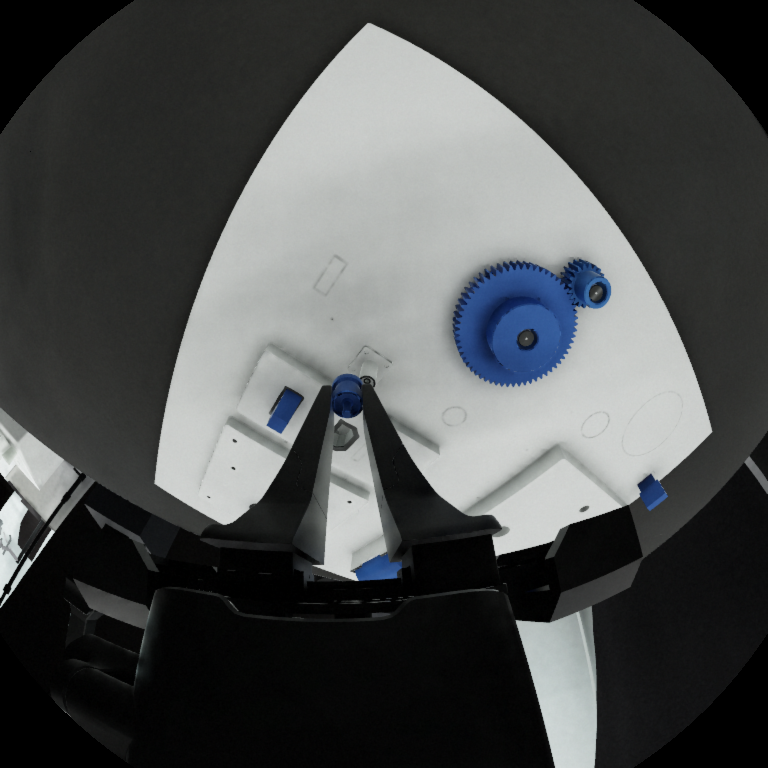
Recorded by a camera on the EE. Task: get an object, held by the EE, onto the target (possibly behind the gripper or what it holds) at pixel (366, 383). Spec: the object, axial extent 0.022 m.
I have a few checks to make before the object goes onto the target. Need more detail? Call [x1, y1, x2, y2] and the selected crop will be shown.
[310, 350, 410, 450]
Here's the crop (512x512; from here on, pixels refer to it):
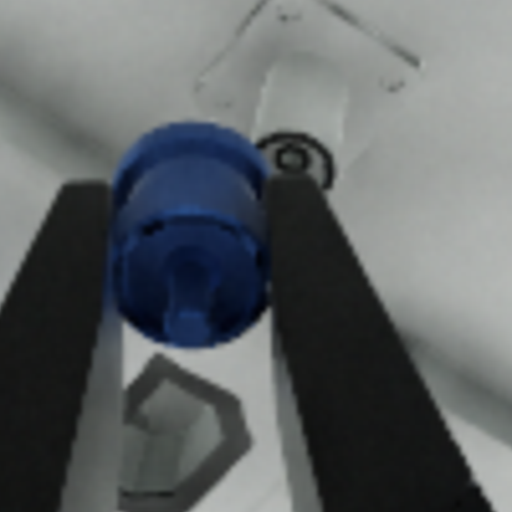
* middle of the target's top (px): (289, 173)
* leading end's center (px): (193, 192)
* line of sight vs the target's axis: 33 degrees
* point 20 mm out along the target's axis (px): (264, 303)
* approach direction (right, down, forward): [0.06, -0.53, 0.84]
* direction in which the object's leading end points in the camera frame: [-0.09, -0.47, 0.88]
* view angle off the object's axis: 29 degrees
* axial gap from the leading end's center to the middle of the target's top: 5.6 mm
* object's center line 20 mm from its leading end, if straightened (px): (155, 329)
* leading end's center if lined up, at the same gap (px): (283, 206)
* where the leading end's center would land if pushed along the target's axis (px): (203, 158)
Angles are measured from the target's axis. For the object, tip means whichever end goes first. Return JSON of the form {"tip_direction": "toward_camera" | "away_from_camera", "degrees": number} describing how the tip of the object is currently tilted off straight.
{"tip_direction": "away_from_camera", "degrees": 6}
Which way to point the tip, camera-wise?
Toward the camera.
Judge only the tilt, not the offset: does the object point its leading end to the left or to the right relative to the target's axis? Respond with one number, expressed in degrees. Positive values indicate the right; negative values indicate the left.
-7
